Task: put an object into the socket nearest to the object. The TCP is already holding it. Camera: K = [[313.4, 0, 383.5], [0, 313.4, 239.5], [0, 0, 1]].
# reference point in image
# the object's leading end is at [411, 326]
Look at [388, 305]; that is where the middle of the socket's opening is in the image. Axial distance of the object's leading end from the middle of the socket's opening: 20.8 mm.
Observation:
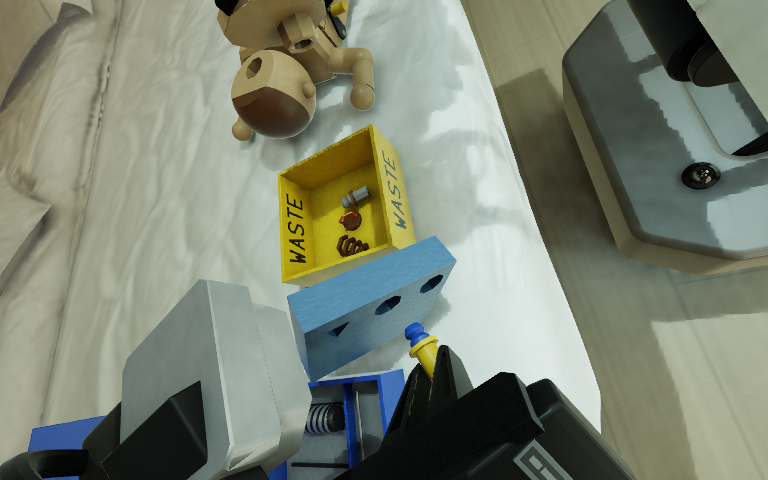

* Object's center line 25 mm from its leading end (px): [433, 362]
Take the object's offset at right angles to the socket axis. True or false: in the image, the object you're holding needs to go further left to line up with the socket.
True
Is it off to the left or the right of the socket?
right
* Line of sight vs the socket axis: 70°
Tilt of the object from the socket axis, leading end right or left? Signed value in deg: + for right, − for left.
2
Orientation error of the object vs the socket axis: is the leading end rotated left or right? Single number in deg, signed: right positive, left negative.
2
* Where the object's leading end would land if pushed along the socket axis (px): [393, 300]
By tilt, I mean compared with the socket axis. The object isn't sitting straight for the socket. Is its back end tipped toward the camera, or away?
Toward
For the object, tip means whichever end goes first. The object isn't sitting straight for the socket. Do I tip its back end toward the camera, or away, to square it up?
Away
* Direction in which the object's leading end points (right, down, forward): [-0.48, -0.68, 0.55]
